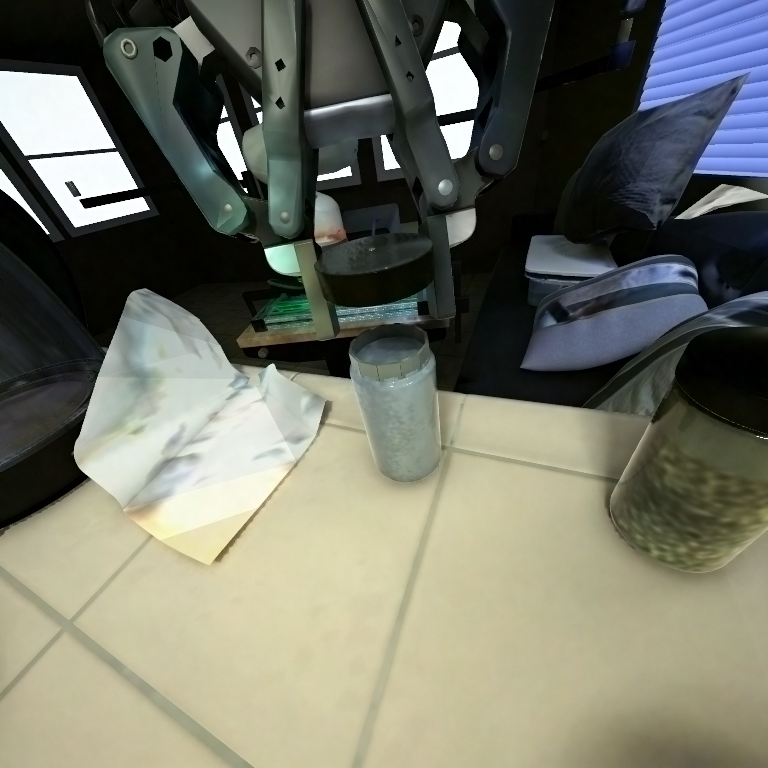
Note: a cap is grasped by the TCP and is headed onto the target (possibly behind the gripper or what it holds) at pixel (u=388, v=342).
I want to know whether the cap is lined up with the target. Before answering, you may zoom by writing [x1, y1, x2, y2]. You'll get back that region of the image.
[250, 230, 490, 470]
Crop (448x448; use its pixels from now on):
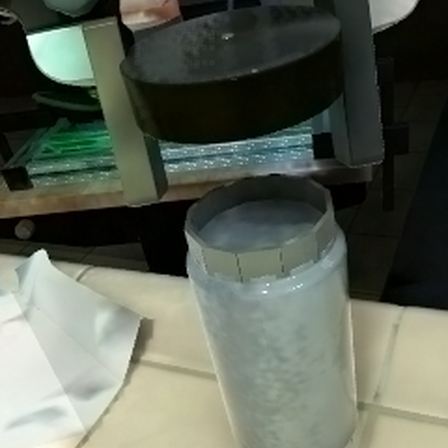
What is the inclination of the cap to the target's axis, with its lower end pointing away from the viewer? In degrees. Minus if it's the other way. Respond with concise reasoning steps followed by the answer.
If it were straight, the cap would be seen about 71° from end-on
It's seen about 70° from end-on
Its back end leans 71 - 70 = 1° toward the viewer, so its lower end points away from the viewer
Final answer: 1
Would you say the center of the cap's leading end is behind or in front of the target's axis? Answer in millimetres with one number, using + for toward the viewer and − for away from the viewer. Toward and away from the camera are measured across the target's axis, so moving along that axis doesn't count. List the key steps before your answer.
Lower end at (238, 97), target at (258, 209)
Gap along the axis ≈ 31.4 mm
Pushed straight on, it lands at (260, 224)
Its miss has a component of 14.7 px toward the viewer
Scale that way ≈ 2.07 px/mm
Offset = 14.7 / 2.07 = 7.1 mm
Final answer: 7.1
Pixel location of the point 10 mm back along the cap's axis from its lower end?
(229, 48)
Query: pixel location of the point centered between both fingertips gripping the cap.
(254, 186)
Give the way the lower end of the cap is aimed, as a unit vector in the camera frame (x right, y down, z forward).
[0.17, 0.77, 0.62]
